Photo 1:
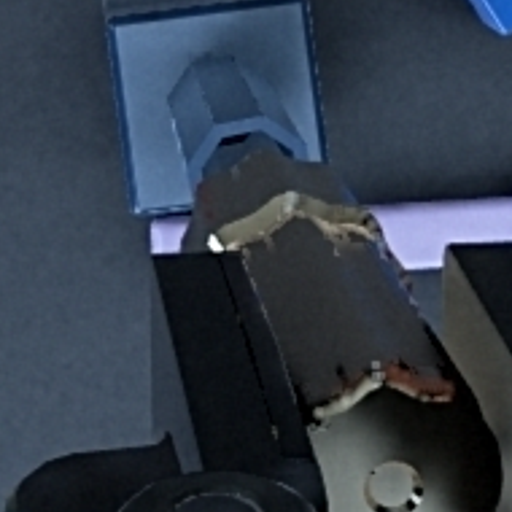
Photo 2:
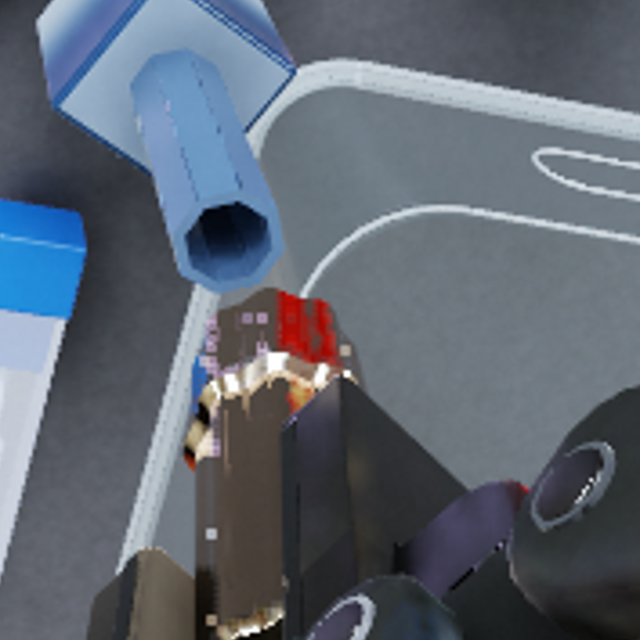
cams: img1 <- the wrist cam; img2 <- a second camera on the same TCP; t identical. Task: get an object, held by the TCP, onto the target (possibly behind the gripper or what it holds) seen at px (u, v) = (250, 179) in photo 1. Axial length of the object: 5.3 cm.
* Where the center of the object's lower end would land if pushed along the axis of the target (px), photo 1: [247, 178]

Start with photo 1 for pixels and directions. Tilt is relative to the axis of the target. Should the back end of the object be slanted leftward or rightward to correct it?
It should be slanted leftward.

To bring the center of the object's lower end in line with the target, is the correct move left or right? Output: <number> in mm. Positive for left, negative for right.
-0.4
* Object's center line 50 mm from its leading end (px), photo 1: [383, 470]
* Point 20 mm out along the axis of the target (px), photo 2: [257, 323]
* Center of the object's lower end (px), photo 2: [275, 363]
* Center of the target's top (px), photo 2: [229, 242]
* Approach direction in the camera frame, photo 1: [0.05, -0.04, 1.00]
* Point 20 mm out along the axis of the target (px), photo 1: [267, 217]
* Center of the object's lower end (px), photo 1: [271, 238]
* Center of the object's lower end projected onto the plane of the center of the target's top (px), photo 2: [231, 240]
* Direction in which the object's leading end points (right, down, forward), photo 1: [-0.01, -0.15, 0.99]
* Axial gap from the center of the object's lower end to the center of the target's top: 29.2 mm

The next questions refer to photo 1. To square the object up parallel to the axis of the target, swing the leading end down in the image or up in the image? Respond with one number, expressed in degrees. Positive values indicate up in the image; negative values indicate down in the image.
-6

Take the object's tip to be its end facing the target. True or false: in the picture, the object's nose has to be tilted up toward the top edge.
False
